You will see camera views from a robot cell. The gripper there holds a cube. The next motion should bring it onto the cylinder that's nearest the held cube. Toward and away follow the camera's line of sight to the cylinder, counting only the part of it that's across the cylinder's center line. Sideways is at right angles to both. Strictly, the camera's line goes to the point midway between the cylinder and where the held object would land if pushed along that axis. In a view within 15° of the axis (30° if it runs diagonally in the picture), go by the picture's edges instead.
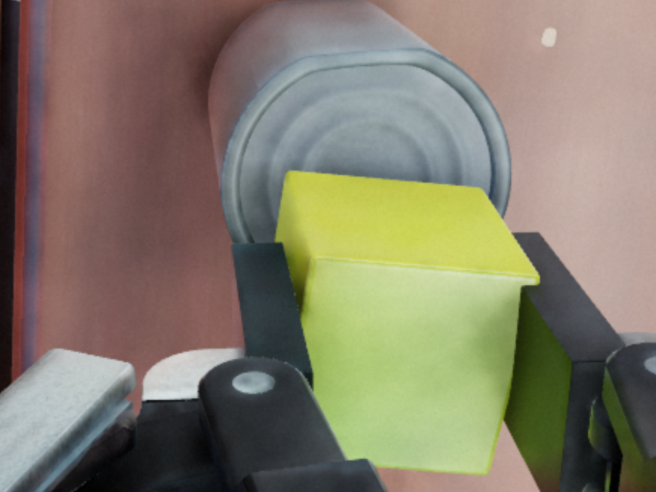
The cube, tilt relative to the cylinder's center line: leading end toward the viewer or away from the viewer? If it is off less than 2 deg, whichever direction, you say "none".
Toward
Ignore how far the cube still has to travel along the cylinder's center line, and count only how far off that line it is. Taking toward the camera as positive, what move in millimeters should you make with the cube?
11 mm
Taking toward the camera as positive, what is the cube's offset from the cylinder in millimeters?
-11 mm
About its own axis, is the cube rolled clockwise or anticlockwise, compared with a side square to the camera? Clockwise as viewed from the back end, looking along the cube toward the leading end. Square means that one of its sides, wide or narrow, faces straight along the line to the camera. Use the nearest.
Clockwise
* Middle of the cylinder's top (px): [365, 183]
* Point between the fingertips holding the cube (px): [381, 300]
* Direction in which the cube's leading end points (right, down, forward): [0.00, -0.43, 0.90]
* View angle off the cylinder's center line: 18 deg
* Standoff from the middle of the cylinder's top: 5 mm
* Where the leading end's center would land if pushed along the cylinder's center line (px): [361, 260]
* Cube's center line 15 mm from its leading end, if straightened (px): [383, 307]
